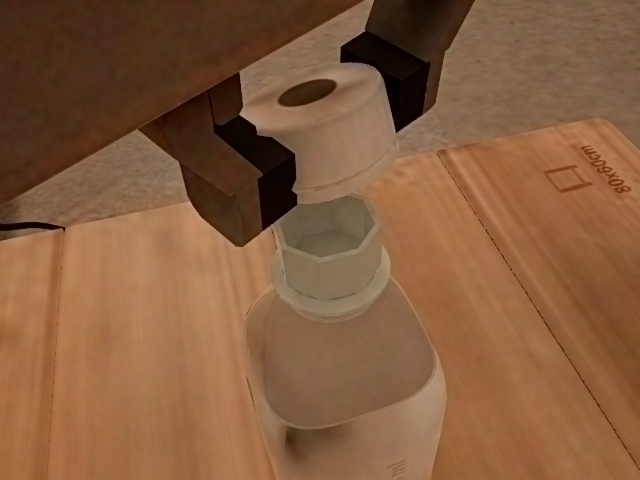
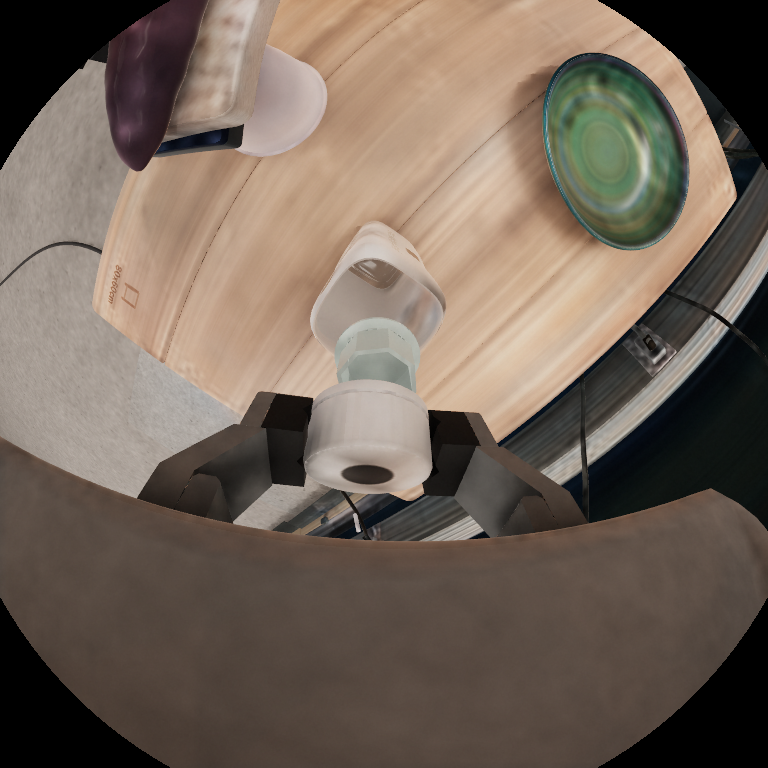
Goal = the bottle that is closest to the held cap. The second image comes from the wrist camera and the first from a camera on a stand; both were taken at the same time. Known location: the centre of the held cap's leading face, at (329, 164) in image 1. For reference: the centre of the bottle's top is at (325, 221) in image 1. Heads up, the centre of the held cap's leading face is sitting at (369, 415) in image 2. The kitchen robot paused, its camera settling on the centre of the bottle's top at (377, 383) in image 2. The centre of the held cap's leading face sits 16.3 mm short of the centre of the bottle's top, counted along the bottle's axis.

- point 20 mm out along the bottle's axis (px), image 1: (320, 155)
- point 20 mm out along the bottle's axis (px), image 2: (377, 426)
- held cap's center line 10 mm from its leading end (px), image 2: (368, 448)
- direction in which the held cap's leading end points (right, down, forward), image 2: [0.01, -0.78, 0.63]
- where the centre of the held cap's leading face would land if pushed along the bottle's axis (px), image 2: (370, 381)
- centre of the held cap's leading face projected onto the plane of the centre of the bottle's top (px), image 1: (333, 217)
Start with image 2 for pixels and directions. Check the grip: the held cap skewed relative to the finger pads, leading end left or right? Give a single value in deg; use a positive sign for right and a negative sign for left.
0
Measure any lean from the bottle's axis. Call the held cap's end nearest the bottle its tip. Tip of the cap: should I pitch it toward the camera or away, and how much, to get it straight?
Away, 16°
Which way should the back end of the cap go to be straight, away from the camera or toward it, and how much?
Toward the camera, 16 degrees.
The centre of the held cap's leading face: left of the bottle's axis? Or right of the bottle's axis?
left
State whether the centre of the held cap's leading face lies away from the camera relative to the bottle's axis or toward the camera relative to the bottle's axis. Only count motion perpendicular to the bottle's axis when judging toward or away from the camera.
toward
